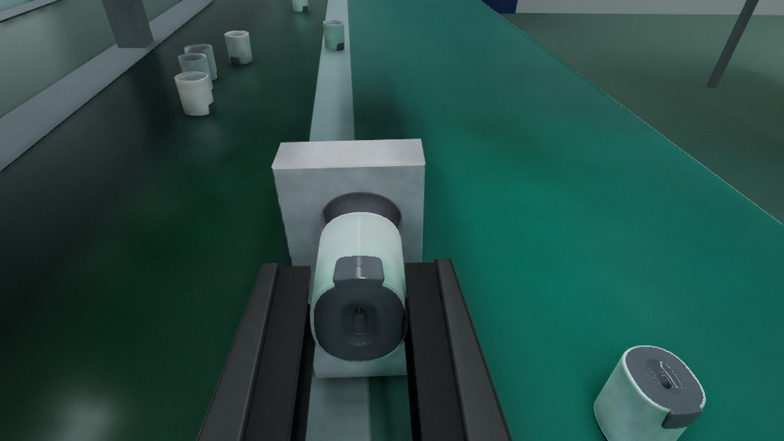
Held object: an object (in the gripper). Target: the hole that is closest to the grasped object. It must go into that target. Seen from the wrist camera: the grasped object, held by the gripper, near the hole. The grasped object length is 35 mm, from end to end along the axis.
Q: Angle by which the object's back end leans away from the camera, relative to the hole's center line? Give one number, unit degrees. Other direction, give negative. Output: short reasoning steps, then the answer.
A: If it were straight, the object would be seen about 41° from end-on
It's seen about 33° from end-on
Its back end leans 41 - 33 = 8° closer to the camera, so its leading end points farther from the camera
Answer: -8
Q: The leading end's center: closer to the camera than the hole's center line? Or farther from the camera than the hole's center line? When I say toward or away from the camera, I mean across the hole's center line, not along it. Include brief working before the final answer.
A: Leading end at (360, 251), hole at (361, 229)
Gap along the axis ≈ 6.7 mm
Pushed straight in, it lands at (361, 238)
Its miss has a component of 9.0 px farther from the camera
Scale that way ≈ 2.27 px/mm
Offset = 9.0 / 2.27 = 4.0 mm
Answer: farther
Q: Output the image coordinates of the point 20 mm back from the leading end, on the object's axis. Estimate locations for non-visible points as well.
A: (360, 288)
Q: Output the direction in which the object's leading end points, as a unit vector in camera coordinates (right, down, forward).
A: [-0.05, -0.48, 0.88]
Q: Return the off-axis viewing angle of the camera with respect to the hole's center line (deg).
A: 38
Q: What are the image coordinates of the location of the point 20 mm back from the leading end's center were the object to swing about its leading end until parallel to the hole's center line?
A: (358, 295)
